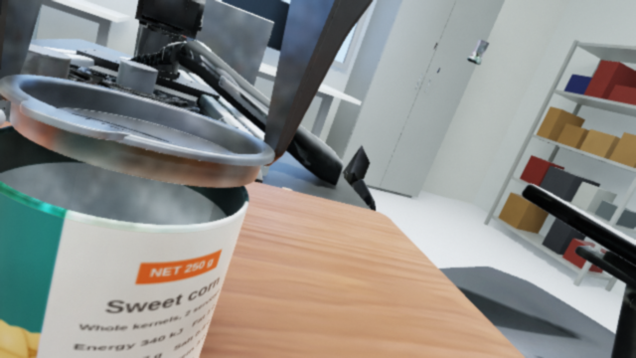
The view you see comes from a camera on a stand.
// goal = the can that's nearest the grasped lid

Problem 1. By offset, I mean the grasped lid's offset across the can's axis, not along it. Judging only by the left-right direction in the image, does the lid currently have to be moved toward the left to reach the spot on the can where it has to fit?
Yes

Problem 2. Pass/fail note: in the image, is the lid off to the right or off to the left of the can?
Off to the right

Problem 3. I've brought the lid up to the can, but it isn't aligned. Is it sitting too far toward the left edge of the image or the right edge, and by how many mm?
The right edge, 2.7 mm

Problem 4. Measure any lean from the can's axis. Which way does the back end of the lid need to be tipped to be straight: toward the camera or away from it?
The back end needs to be tipped toward the camera.

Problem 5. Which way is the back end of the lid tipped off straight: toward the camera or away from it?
The back end is tipped away from the camera.

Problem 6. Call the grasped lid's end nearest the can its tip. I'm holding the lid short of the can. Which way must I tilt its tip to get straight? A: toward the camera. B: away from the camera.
B

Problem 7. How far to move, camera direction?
3.3 mm toward the camera.

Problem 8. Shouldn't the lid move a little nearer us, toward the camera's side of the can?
Yes

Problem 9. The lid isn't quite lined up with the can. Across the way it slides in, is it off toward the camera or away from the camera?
away
